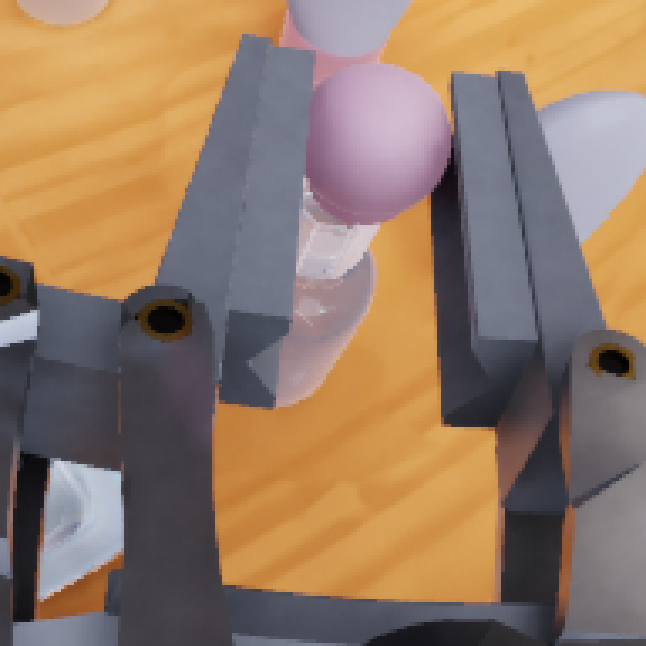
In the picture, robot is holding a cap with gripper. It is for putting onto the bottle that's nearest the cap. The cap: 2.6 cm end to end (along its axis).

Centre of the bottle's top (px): [337, 188]
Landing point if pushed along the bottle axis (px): [356, 186]
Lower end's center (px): [361, 176]
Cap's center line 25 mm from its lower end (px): [386, 100]
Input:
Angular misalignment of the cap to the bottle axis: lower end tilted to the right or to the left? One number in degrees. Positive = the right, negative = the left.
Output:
3
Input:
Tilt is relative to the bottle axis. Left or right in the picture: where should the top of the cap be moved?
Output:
Right
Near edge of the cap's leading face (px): [341, 221]
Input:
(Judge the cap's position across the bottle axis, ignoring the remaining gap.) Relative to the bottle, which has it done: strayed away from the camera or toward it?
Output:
away
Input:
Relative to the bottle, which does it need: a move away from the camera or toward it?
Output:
toward
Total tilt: 4°
